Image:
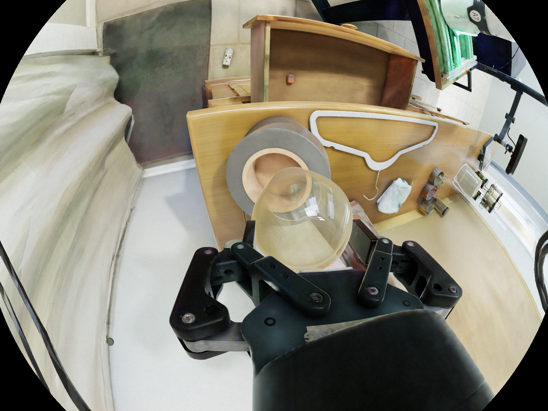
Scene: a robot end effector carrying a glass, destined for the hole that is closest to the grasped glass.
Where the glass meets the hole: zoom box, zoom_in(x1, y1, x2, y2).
zoom_in(170, 100, 370, 300)
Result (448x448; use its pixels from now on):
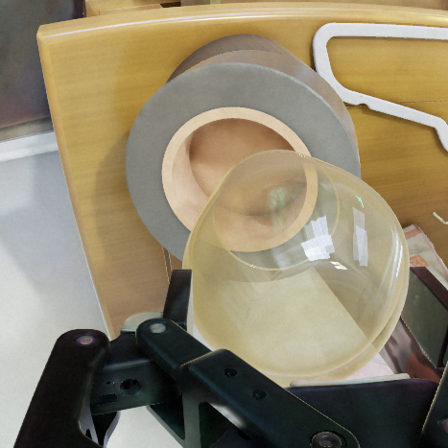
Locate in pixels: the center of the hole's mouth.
(237, 184)
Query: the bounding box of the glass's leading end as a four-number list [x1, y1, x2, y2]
[211, 148, 339, 270]
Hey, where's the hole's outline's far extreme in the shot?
(218, 238)
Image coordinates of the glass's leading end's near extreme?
(297, 151)
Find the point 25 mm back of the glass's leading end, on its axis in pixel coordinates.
(282, 230)
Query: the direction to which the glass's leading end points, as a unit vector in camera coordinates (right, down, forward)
[-0.03, -0.40, 0.92]
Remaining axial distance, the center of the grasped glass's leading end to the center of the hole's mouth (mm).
34.7 mm
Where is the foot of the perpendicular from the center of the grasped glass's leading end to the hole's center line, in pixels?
(224, 211)
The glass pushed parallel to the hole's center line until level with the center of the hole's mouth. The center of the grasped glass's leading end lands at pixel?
(283, 185)
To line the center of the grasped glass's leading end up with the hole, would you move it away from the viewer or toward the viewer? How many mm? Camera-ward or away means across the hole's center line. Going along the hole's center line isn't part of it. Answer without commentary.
10.7 mm away
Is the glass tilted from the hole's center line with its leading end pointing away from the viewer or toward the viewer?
away
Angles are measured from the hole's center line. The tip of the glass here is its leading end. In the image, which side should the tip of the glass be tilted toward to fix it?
Right
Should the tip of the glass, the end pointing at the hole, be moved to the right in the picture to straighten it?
Yes
